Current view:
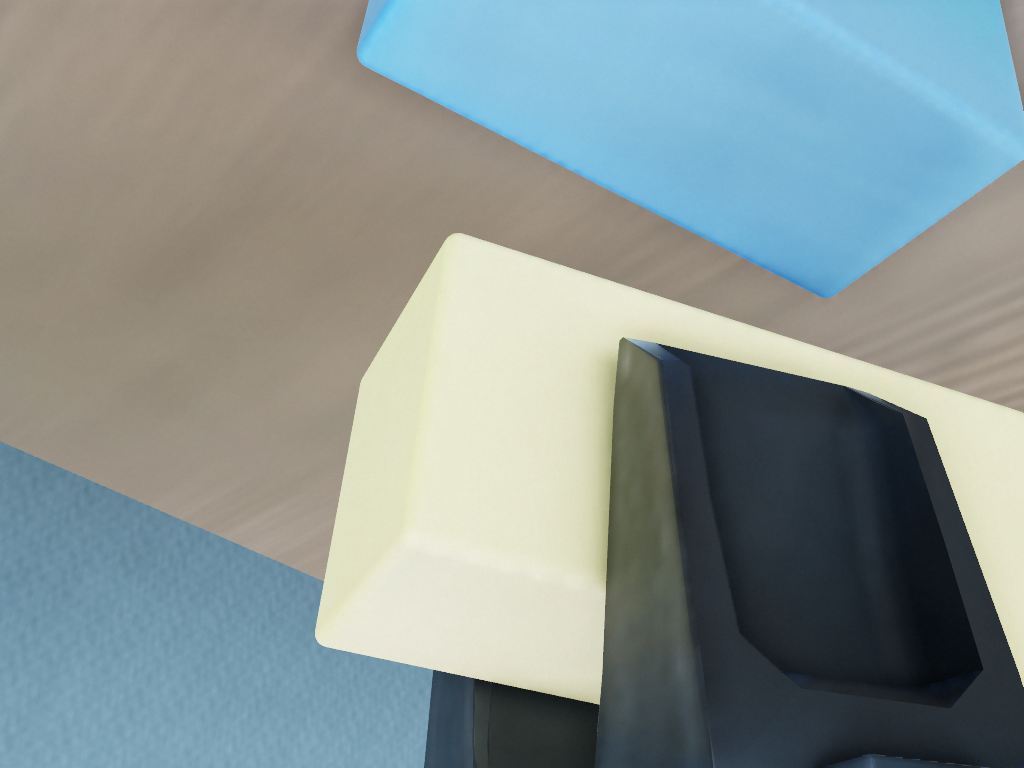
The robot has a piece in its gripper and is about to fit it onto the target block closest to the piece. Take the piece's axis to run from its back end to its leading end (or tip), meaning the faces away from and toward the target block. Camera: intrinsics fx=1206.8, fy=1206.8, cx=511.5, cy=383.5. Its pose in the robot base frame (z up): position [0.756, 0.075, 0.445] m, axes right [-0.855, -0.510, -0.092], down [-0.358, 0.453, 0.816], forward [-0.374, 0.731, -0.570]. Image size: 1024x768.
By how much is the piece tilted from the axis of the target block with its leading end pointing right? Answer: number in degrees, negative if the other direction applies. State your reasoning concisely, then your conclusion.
Leading end at (687, 393)
10 mm back along its center line: (685, 481)
If it were straight, that would be at (686, 477)
The difference has a component of 0.9 px left
At about 10.37 px/mm, that's 0.9 / 10.37 = 0.1 mm
Its back end leans asin(0.1 / 10) = 1° that way, so its leading end points right
=> 1
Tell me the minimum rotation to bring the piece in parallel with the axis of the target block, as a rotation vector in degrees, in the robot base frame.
[4, 2, 0]
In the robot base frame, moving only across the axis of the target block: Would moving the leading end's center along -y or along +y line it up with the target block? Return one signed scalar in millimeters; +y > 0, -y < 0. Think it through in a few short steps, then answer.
Move right ≈ 0.6 mm, along [-0.79, -0.61, 0.00]
Move to the far side ≈ -20.6 mm, along [-0.61, 0.79, 0.00]
y: 0.6 × -0.61 + -20.6 × 0.79 = -16.6 mm
=> -16.6
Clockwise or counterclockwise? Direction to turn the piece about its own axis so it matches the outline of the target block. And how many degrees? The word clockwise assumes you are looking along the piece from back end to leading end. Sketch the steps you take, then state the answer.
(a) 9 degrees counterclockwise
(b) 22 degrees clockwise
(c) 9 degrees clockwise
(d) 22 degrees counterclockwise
Across its leading end, its midline runs from (400, 308) to (937, 467)
Matched to the target block, that would run from (418, 284) to (908, 482)
So it's rolled about 9° counterclockwise
=> c
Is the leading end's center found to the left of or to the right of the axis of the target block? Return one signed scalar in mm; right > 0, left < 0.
-0.6
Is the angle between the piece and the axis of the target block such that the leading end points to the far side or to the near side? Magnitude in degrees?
4 degrees to the near side
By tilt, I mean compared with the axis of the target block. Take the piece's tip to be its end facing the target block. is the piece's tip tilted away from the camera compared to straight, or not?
no
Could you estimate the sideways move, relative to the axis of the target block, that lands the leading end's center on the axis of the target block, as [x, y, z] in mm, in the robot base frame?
[12.0, -16.7, 0.0]
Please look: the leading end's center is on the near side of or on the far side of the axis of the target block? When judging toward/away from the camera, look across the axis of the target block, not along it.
Far side
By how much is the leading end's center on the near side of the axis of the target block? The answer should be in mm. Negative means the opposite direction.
-20.6
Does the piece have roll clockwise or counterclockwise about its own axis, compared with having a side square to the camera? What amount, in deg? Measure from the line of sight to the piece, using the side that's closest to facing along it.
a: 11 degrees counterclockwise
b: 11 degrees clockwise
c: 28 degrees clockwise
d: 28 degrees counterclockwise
c
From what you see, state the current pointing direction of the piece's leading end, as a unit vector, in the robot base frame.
[0.04, -0.06, -1.00]
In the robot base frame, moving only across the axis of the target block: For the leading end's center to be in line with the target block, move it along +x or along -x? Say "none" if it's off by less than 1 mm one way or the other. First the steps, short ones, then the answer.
Move right ≈ 0.6 mm, along [-0.79, -0.61, 0.00]
Move to the far side ≈ -20.6 mm, along [-0.61, 0.79, 0.00]
x: 0.6 × -0.79 + -20.6 × -0.61 = 12.1 mm
=> +x
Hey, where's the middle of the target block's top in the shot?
(696, 110)
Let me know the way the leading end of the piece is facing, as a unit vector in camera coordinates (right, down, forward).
[0.09, -0.86, 0.51]
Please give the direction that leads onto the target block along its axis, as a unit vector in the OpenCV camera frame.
[0.09, -0.82, 0.57]
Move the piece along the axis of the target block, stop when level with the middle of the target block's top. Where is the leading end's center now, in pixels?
(689, 251)
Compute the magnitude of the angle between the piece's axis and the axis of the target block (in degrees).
4
